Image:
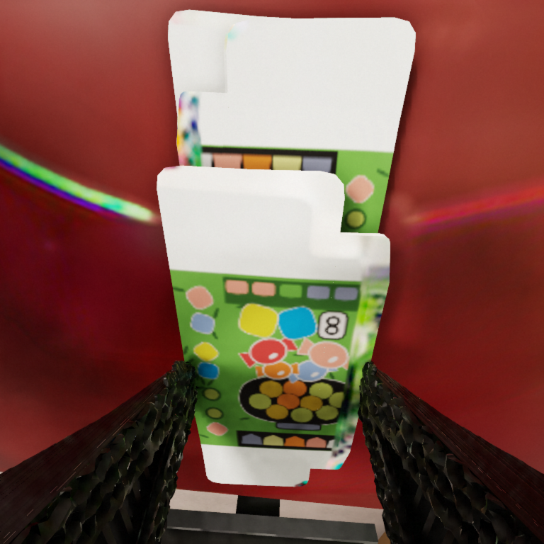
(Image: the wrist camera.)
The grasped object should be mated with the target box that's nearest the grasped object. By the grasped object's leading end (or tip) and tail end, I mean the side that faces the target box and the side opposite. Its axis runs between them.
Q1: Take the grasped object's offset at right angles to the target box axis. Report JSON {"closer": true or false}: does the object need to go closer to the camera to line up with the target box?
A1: {"closer": true}
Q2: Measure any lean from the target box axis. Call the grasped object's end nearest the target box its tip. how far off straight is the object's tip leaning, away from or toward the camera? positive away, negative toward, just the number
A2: +4°
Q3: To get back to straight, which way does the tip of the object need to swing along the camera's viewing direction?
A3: Toward the camera
